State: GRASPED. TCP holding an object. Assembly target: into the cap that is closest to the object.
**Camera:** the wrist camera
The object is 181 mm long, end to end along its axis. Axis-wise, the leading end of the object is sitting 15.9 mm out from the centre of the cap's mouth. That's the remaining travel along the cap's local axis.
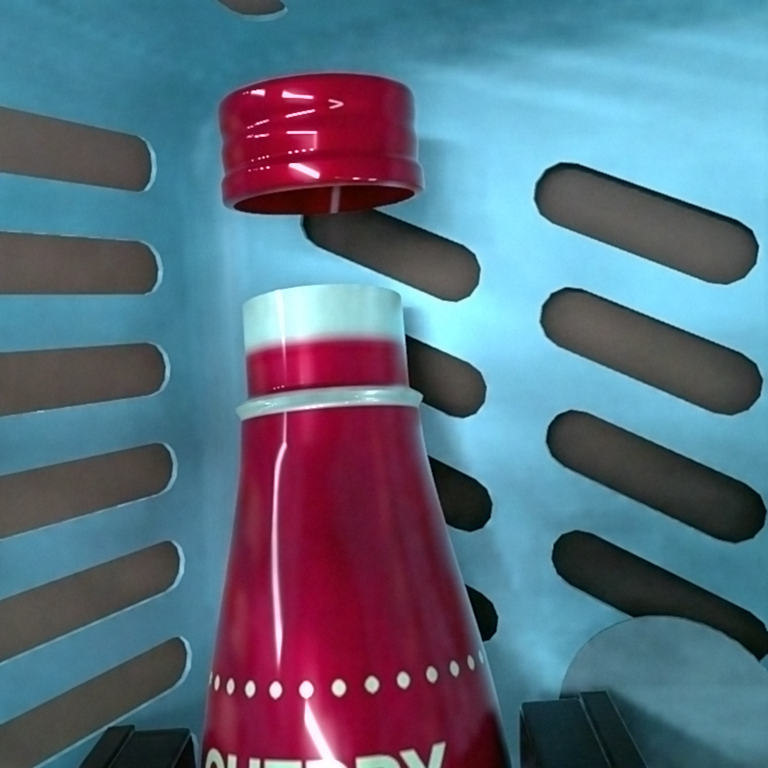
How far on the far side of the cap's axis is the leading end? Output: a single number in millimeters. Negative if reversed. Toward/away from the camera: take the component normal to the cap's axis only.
+17

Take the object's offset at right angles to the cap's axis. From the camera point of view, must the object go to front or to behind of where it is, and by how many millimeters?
To front, 17 mm

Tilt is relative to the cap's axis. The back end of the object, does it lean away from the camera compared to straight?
No

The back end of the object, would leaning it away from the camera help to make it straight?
Yes

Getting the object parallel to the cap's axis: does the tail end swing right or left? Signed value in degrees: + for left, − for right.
-1

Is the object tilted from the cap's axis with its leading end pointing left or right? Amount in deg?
right, 1°
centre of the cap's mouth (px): x=324, y=201
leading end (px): x=322, y=304
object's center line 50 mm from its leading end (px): x=342, y=585
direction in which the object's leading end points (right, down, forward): [-0.08, -0.99, 0.13]
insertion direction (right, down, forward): [-0.08, -1.00, -0.06]
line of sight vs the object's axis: 77°
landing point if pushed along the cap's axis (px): x=314, y=215
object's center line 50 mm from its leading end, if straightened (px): x=345, y=575
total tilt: 11°
